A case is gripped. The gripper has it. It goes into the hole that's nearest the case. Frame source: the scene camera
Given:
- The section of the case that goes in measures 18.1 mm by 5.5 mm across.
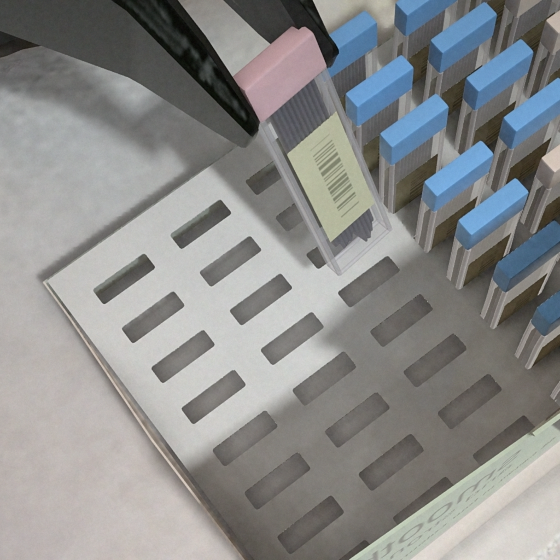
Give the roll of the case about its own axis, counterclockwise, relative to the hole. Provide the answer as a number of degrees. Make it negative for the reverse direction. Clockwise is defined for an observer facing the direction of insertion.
4.1
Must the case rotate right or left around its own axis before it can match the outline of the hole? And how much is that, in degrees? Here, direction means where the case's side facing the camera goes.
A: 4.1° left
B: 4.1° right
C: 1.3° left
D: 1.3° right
A
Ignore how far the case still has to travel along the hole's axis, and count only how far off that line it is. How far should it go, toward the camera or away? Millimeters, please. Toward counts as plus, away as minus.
-2 mm
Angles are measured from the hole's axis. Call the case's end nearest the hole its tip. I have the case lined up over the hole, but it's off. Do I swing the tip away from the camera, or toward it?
Away from the camera.
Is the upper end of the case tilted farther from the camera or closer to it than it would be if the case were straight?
farther
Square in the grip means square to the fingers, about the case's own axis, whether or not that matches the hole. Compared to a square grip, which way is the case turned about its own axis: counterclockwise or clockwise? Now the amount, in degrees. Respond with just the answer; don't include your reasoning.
Clockwise, 6.7°
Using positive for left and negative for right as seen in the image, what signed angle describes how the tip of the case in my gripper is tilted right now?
-13.9°
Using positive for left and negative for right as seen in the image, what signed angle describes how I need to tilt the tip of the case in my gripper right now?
13.9°
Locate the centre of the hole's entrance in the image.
[368, 281]
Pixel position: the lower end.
[360, 248]
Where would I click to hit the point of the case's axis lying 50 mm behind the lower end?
[304, 126]
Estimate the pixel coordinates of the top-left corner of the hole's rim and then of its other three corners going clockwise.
[336, 292], [387, 254], [401, 270], [349, 308]
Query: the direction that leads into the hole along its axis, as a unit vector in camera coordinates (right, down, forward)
[0.06, 0.34, 0.94]
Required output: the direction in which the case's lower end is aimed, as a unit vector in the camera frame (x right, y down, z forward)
[0.29, 0.49, 0.82]
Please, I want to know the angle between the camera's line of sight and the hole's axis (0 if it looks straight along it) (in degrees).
19.5°
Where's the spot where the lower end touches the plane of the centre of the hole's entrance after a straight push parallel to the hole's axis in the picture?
[360, 289]
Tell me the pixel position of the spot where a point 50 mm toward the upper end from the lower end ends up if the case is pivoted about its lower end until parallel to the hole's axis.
[360, 160]
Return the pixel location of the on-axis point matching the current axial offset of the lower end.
[370, 239]
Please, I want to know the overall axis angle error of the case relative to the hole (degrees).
17.4°
